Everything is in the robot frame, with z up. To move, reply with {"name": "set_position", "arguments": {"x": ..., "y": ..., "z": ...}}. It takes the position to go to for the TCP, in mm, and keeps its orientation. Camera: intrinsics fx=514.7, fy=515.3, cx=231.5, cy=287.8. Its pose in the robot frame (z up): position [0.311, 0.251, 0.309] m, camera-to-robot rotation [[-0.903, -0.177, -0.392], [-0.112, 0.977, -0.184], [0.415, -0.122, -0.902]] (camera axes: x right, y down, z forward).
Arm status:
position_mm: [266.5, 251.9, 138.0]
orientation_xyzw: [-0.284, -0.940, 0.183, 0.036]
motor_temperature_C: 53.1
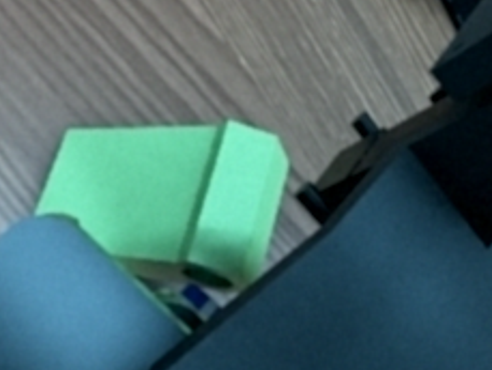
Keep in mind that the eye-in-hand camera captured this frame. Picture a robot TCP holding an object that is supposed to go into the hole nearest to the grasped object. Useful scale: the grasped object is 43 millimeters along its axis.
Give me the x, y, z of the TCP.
[266.5, 251.9, 138.0]

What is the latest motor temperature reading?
53.1 C
